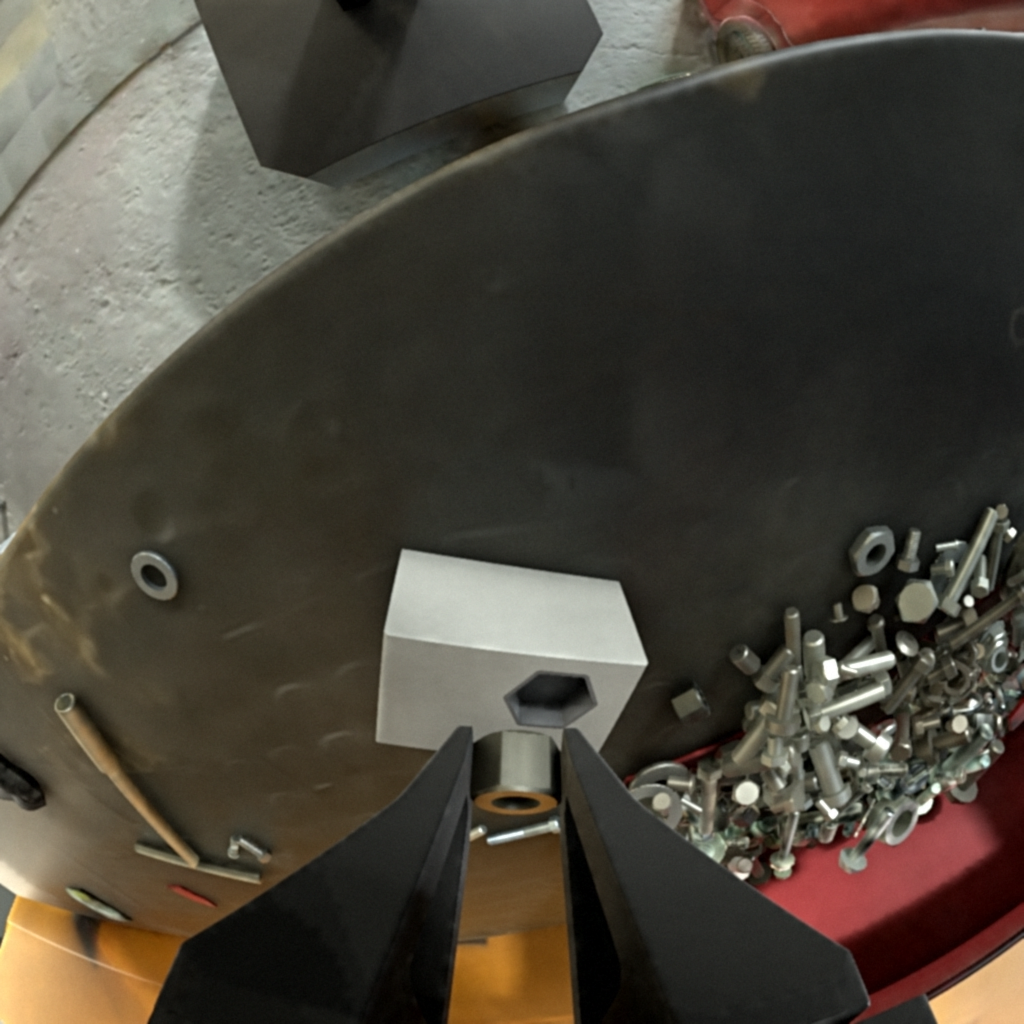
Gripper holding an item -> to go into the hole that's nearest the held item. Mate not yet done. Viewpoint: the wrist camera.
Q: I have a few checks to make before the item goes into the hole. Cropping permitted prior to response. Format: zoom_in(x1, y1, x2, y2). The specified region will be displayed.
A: zoom_in(410, 560, 730, 880)
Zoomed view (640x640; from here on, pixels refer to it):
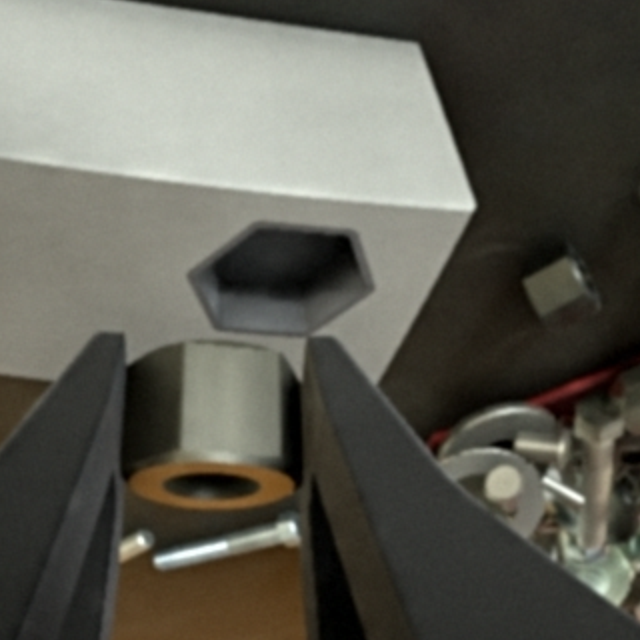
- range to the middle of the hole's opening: 12.9 cm

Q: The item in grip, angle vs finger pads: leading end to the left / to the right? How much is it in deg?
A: 0°

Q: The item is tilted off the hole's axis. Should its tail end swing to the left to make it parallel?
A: no

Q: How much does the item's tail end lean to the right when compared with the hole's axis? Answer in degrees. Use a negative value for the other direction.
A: -5

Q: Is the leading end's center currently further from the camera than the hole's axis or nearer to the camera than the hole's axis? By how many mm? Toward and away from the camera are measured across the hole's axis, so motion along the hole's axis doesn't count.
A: nearer, 5 mm

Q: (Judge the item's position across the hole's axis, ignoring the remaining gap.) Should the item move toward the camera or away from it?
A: away
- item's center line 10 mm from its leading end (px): (212,457)
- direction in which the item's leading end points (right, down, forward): [0.02, -0.65, 0.76]

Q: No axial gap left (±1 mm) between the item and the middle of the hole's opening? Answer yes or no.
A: no
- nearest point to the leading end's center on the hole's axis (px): (298,390)
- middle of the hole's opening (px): (283,283)

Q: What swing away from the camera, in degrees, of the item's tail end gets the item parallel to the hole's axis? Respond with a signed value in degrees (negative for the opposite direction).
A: -11

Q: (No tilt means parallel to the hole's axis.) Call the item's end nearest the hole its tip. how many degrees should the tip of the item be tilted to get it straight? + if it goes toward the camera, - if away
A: -11°
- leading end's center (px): (214,371)
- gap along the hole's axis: 16 mm
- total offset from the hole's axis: 10 mm
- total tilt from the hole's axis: 12°
